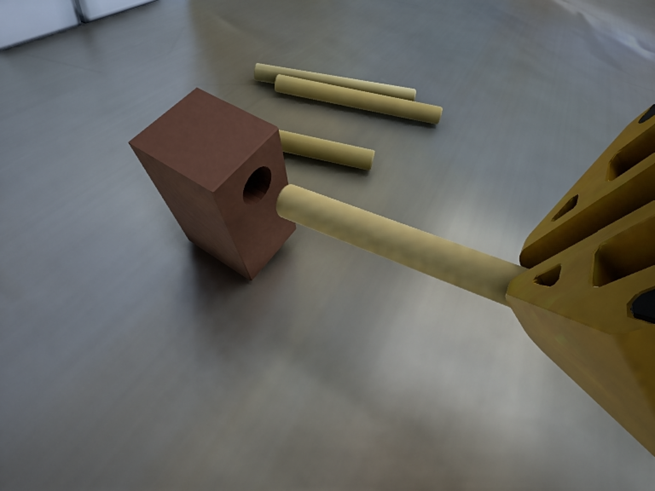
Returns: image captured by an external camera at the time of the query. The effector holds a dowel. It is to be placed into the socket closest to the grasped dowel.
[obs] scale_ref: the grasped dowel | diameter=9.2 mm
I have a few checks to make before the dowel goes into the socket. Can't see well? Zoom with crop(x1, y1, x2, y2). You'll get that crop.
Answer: crop(160, 110, 390, 340)
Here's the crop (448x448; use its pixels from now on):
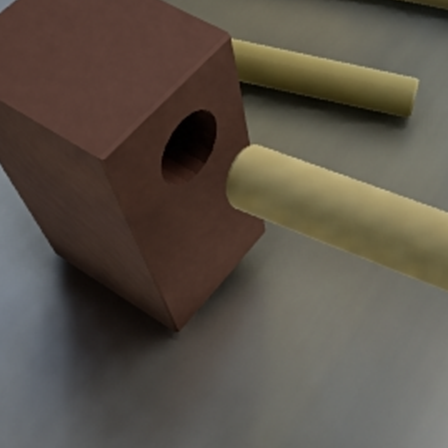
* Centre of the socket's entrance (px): (189, 148)
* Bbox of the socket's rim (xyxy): [161, 109, 216, 186]
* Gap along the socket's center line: 8.4 mm
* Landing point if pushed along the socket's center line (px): (195, 149)
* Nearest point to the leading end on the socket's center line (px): (237, 175)
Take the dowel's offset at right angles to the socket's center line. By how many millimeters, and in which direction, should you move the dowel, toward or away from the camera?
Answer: 1.5 mm toward the camera
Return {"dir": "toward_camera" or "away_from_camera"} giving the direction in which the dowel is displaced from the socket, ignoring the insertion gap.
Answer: {"dir": "away_from_camera"}
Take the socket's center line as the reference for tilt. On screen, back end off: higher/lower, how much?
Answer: Higher, 8°
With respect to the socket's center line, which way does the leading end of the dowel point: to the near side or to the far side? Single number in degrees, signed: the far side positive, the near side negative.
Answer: 2
